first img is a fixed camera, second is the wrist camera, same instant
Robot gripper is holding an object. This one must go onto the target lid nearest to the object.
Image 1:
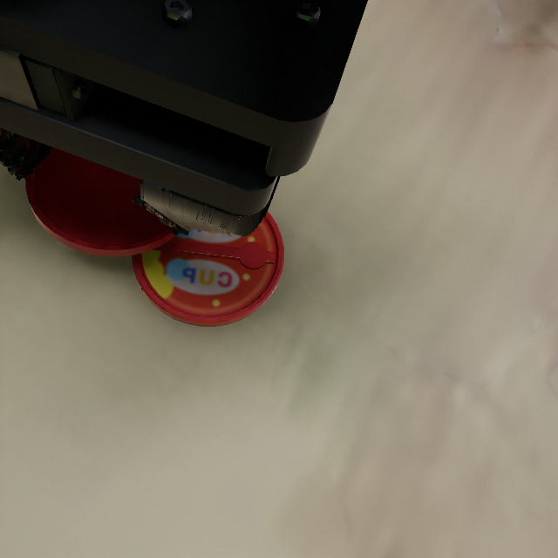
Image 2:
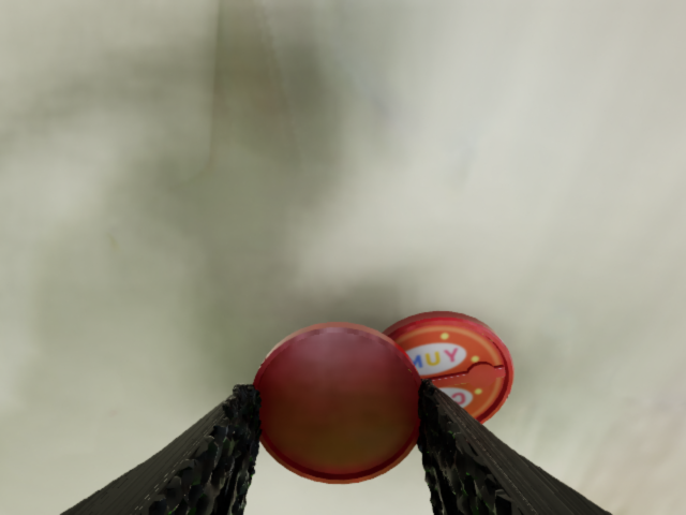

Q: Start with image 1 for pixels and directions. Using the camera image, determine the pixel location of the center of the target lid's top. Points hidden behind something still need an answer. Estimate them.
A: (209, 249)
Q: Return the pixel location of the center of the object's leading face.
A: (115, 188)
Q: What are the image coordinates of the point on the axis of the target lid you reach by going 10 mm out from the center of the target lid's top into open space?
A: (209, 237)
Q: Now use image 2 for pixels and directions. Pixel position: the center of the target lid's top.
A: (437, 383)
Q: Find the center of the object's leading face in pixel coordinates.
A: (338, 400)
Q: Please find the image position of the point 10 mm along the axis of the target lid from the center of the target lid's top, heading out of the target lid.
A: (445, 407)
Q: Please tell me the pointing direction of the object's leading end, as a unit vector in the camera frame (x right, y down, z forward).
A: [0.02, -0.20, 0.98]
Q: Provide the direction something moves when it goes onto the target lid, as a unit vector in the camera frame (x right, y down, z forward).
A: [0.03, -0.35, 0.93]
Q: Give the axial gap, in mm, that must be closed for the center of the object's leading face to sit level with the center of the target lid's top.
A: 12.0 mm
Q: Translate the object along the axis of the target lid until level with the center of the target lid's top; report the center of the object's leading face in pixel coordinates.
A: (339, 372)
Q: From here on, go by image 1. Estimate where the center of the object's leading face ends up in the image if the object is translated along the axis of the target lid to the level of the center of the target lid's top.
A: (121, 206)
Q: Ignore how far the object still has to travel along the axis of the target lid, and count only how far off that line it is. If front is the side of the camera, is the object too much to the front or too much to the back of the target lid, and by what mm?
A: Too much to the back, 19.3 mm.
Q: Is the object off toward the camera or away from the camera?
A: away from the camera
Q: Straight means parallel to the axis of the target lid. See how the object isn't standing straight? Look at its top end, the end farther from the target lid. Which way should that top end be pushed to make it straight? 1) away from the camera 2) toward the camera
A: 2
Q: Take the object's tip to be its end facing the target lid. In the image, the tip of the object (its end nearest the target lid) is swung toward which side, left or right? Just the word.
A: left
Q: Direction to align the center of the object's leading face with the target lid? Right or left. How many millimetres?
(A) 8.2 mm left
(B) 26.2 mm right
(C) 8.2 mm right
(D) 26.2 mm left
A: B
